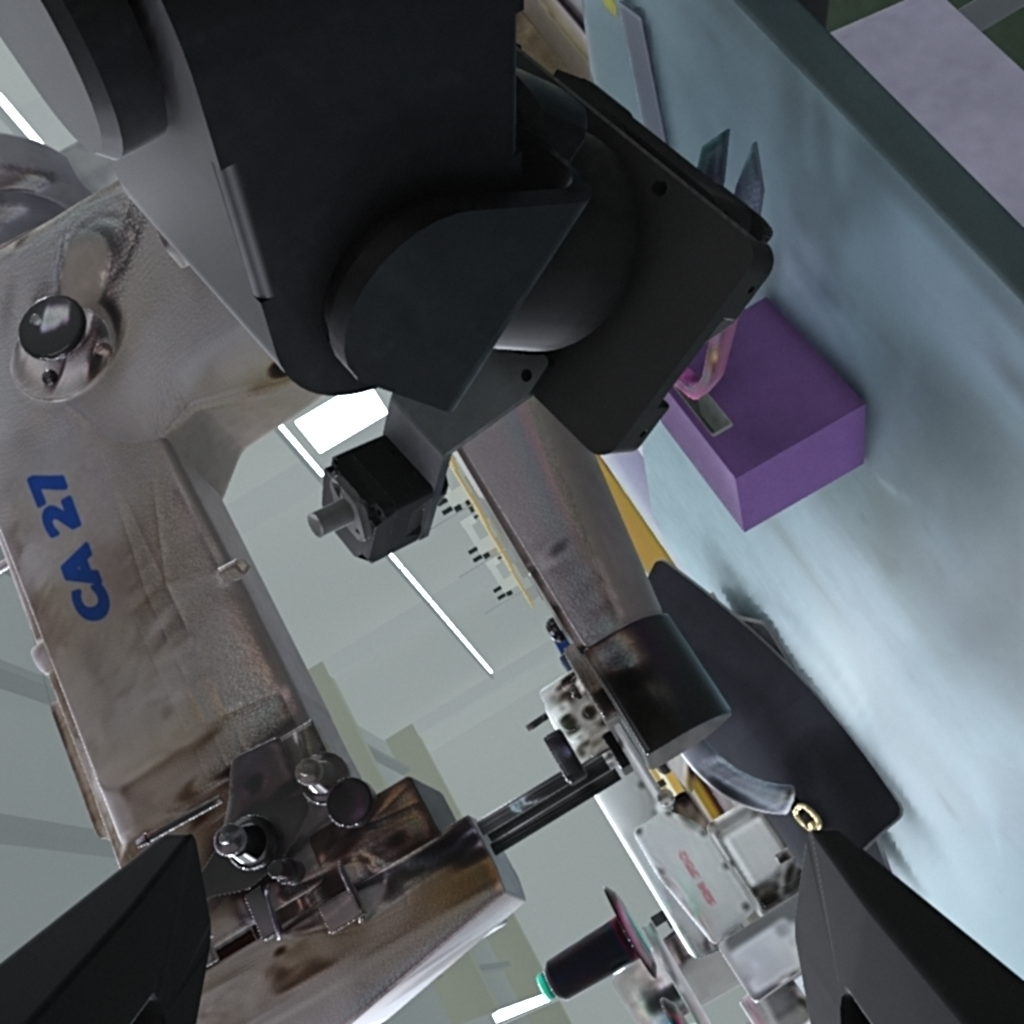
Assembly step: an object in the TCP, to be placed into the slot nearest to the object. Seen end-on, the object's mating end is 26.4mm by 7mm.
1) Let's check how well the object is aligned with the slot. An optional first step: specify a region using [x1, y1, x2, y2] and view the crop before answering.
[630, 350, 750, 470]
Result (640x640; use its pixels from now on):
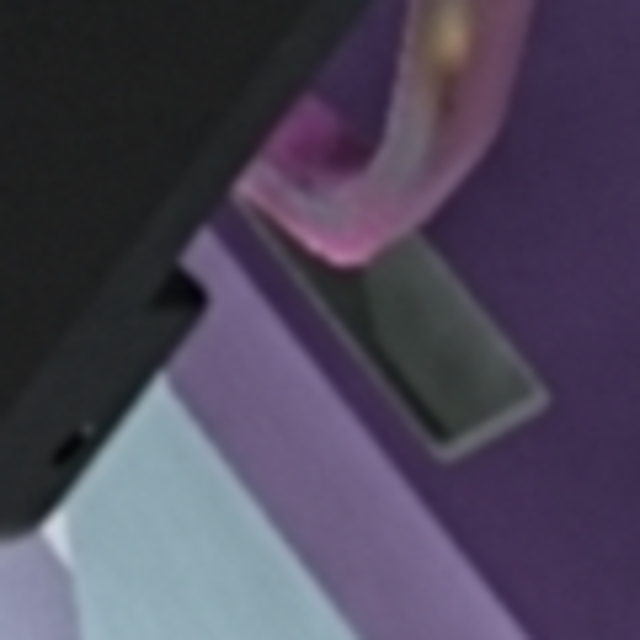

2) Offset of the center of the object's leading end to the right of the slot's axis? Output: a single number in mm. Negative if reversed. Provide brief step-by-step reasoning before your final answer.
Leading end at (300, 189), slot at (386, 292)
Gap along the axis ≈ 18.8 mm
Pushed straight in, it lands at (333, 342)
Its miss has a component of 62.3 px left
Scale that way ≈ 14.06 px/mm
Offset = 62.3 / 14.06 = 4.4 mm
=> -4.4

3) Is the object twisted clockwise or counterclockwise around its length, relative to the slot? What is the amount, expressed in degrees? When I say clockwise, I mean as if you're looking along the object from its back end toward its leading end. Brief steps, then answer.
Across its leading end, its midline runs from (218, 122) to (384, 258)
Matched to the slot, that would run from (240, 111) to (362, 269)
So it's rolled about 13° counterclockwise
=> counterclockwise, 13°

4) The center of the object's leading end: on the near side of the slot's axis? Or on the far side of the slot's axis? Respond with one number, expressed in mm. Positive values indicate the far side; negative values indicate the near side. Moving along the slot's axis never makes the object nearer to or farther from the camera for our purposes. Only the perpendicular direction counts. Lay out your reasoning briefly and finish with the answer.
Leading end at (300, 189), slot at (386, 292)
Gap along the axis ≈ 18.8 mm
Pushed straight in, it lands at (333, 342)
Its miss has a component of 38.4 px to the near side
Scale that way ≈ 11.26 px/mm
Offset = 38.4 / 11.26 = 3.4 mm
=> -3.4

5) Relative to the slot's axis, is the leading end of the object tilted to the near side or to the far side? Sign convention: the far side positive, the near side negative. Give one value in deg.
-5

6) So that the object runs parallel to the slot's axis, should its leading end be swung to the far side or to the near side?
far side

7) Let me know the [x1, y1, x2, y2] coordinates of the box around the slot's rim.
[238, 139, 539, 450]

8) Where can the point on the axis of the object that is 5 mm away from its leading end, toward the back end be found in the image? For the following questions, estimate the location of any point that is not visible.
(311, 139)

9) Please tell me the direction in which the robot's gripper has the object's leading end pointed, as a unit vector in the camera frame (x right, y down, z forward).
[-0.01, 0.60, 0.80]

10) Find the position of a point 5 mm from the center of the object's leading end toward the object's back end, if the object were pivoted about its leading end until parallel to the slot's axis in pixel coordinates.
(291, 146)
